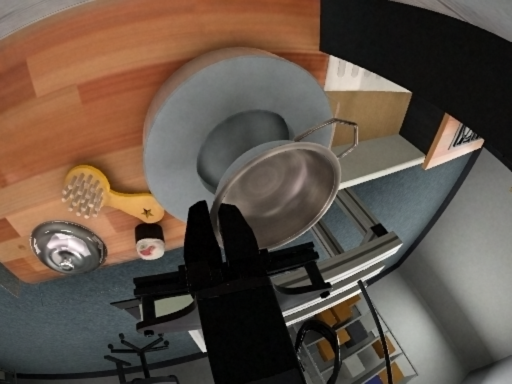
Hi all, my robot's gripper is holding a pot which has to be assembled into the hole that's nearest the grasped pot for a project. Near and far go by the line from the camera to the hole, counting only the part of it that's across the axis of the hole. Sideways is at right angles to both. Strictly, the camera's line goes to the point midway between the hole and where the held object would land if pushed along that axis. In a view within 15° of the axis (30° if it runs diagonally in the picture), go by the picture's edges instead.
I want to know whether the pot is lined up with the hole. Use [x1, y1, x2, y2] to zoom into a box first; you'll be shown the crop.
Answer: [170, 60, 350, 240]
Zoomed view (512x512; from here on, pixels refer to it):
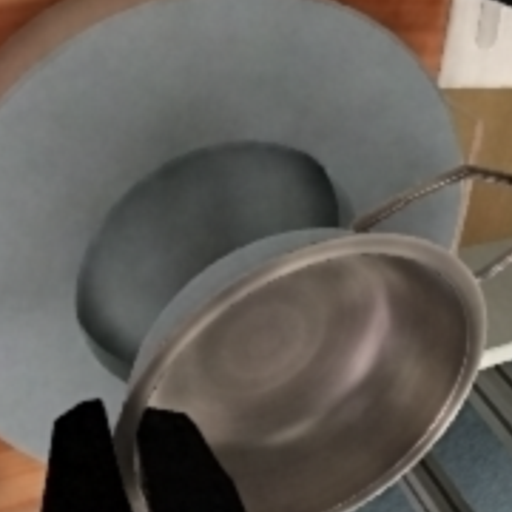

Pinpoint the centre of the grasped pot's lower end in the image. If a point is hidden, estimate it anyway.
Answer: (263, 340)

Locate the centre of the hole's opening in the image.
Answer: (225, 281)

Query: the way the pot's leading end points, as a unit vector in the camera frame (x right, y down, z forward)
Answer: [-0.39, -0.64, 0.66]

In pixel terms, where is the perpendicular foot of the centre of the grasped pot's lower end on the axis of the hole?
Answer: (246, 313)

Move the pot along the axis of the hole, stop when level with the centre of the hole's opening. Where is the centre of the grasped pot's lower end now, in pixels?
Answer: (242, 309)

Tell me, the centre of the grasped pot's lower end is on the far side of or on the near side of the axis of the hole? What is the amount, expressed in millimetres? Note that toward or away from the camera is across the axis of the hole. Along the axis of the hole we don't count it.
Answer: Far side, 11 mm
